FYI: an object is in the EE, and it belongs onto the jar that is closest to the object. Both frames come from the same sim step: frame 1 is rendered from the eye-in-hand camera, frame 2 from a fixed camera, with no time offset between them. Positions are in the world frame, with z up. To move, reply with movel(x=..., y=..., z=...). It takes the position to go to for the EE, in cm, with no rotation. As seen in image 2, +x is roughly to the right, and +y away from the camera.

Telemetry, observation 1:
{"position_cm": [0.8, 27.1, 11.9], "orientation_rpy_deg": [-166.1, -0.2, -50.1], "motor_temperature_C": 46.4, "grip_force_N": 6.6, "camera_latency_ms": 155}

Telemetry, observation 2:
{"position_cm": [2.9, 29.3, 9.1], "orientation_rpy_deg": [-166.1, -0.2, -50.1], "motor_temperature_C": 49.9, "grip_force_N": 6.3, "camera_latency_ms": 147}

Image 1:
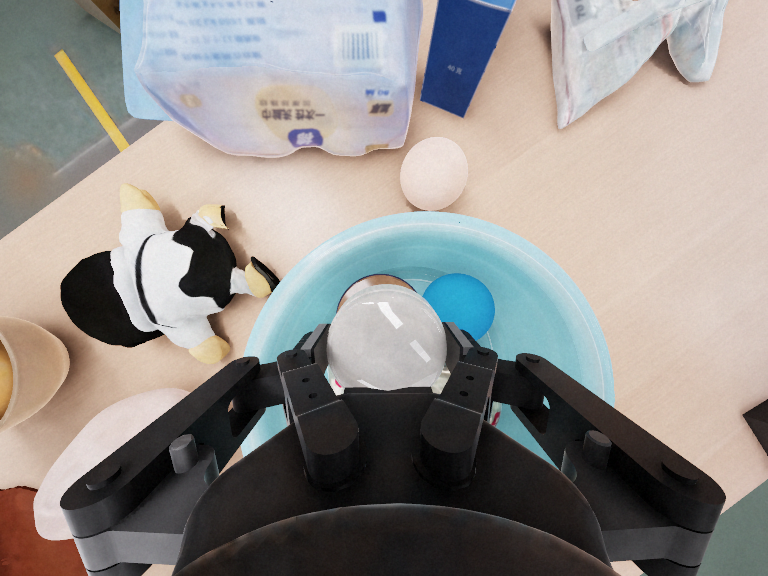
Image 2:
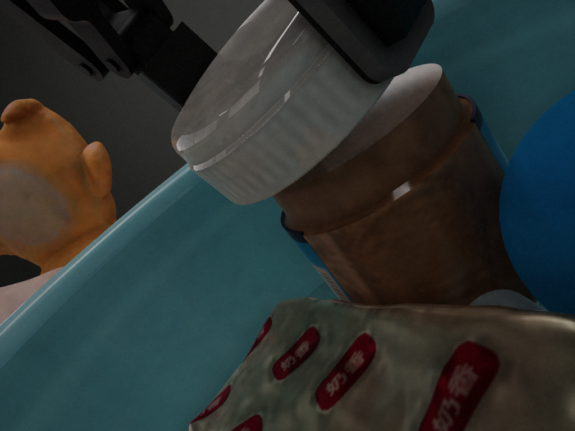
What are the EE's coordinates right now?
[2.9, 29.3, 9.1]
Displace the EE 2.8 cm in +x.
movel(x=5.7, y=29.3, z=9.1)
